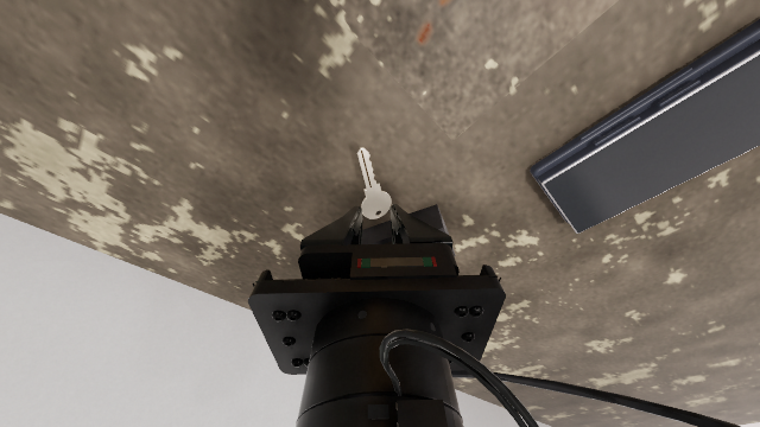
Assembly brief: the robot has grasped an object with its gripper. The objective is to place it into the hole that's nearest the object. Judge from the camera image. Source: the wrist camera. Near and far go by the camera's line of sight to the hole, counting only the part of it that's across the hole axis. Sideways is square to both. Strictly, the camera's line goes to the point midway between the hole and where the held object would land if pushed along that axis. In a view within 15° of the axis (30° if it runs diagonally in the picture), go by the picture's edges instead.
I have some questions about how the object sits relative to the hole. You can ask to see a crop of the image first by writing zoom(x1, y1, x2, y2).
zoom(330, 110, 500, 280)
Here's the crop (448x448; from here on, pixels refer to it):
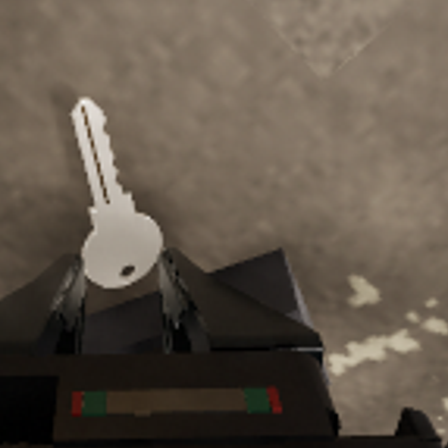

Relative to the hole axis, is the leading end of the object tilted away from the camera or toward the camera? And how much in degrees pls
Away, 7.8 degrees

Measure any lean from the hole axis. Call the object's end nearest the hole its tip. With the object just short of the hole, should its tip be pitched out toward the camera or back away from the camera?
Out toward the camera

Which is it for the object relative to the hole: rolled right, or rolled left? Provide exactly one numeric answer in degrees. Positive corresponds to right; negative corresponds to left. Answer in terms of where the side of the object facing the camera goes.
23.6

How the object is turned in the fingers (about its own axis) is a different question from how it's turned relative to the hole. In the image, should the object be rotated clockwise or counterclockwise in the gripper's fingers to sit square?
clockwise

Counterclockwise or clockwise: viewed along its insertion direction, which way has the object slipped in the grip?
It has slipped counterclockwise in the grip.

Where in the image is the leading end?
(130, 281)

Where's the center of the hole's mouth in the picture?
(146, 345)

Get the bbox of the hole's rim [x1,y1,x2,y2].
[106, 325, 188, 364]

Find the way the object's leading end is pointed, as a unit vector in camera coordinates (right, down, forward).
[0.19, 0.73, 0.66]

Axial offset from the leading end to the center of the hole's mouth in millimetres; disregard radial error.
25.5 mm

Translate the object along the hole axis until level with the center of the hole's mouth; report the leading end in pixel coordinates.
(163, 336)

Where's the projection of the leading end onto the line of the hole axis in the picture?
(112, 291)
